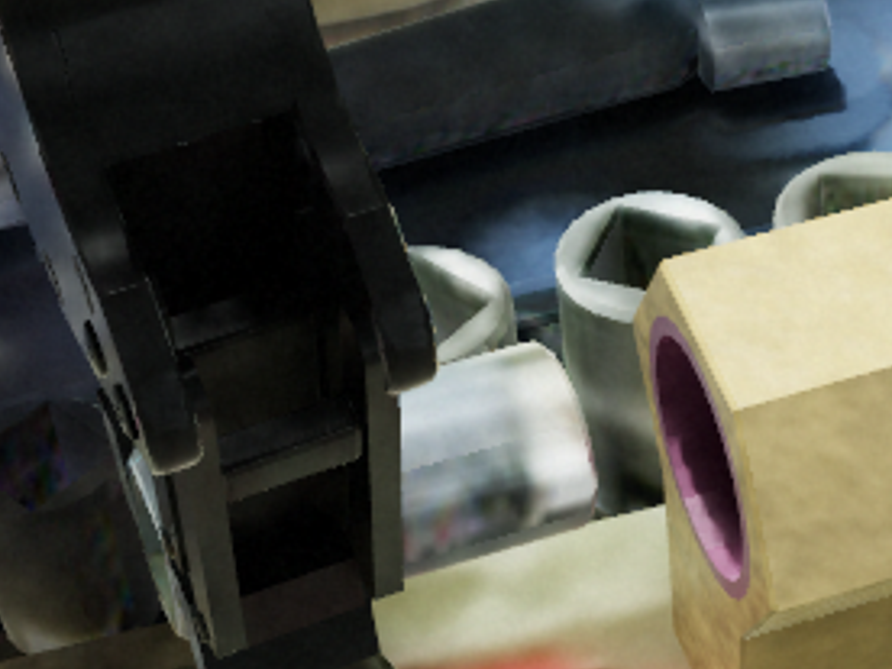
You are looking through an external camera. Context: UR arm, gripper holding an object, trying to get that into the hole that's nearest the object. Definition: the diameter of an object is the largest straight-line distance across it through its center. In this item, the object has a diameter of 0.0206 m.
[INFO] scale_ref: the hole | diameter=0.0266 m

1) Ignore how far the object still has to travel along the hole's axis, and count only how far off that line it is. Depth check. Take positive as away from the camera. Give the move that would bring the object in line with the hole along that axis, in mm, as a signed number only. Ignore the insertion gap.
-10.0
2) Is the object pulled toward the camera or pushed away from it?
pushed
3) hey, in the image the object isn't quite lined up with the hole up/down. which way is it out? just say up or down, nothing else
up
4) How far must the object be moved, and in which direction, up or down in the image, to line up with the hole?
6.5 mm down
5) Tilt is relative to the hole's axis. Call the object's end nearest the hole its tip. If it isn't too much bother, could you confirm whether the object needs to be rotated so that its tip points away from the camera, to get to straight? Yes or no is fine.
No
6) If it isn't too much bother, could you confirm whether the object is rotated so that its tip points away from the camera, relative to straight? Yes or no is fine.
Yes
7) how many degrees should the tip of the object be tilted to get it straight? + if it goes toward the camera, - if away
+5°
